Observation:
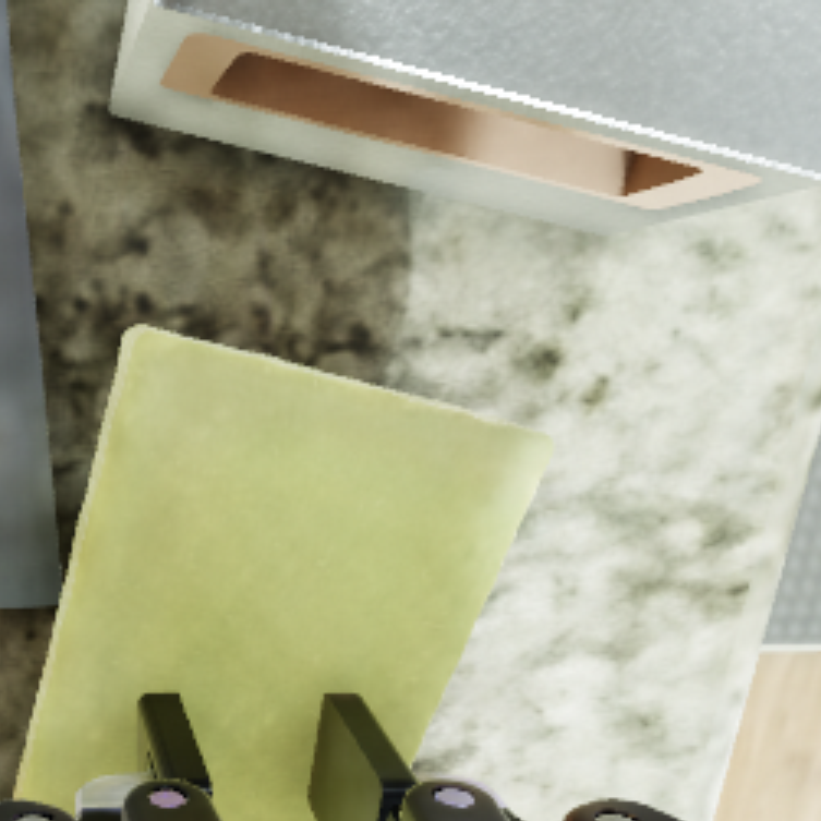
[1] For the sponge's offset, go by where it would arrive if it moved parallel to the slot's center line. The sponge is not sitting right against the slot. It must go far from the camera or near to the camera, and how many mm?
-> Far from the camera, by 5 mm.
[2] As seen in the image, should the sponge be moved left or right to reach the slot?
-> Right
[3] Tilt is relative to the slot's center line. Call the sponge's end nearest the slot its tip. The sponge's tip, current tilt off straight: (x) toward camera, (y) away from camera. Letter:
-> x
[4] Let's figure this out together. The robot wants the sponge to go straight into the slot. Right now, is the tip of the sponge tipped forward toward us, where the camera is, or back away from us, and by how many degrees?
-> Forward toward us, 5.2 degrees.
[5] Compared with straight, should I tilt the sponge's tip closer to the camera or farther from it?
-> Farther from the camera.
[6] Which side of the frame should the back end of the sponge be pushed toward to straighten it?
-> Right
